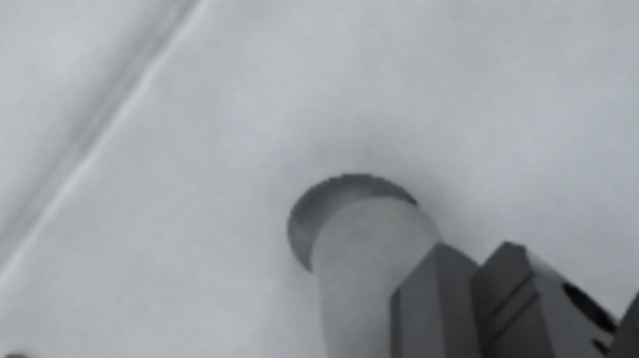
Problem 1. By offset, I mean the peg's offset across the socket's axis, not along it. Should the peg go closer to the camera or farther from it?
Farther
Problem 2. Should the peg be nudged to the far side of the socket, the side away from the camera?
Yes
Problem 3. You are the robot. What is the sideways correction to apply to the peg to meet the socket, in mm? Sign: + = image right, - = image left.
-2.6 mm
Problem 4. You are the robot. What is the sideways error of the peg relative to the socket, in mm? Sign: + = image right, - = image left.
+2.6 mm
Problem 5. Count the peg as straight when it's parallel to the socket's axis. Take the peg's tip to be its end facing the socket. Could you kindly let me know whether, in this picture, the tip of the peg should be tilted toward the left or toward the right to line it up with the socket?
The tip should be tilted toward the right.
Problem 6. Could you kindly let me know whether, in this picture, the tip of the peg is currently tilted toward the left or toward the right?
The tip is tilted toward the left.
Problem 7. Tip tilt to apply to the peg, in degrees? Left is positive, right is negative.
-5.8°
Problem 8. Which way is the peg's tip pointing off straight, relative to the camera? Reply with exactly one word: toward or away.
away
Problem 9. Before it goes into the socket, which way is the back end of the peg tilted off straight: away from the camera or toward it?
The back end is tilted 7.7° toward the camera.
